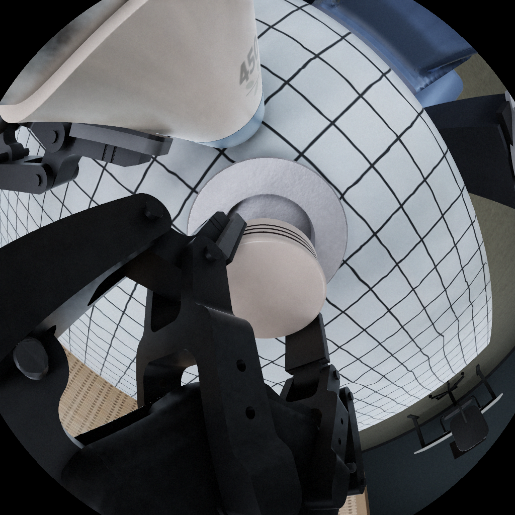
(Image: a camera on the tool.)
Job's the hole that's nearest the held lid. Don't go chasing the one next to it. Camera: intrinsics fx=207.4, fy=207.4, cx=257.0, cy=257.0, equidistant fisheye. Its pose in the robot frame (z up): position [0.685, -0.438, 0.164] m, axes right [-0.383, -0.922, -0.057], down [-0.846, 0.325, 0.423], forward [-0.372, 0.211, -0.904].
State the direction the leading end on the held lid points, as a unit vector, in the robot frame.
[0.05, -0.03, -1.00]

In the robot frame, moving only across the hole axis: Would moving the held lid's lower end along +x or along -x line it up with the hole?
+x

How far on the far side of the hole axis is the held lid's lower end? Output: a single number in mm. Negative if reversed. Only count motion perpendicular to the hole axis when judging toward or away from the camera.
7.1

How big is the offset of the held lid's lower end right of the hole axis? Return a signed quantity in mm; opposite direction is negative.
-0.6

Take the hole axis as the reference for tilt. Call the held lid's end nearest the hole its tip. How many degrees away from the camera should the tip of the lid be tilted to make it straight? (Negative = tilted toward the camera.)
3.6°

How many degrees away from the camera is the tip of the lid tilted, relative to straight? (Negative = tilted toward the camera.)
-3.6°
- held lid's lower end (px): [264, 269]
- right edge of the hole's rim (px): [314, 245]
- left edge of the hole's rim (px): [218, 240]
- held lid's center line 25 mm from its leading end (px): [262, 296]
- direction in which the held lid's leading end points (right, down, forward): [0.07, -0.48, 0.88]
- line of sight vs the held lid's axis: 32.0°
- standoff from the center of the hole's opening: 25.2 mm
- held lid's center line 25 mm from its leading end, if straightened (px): [263, 293]
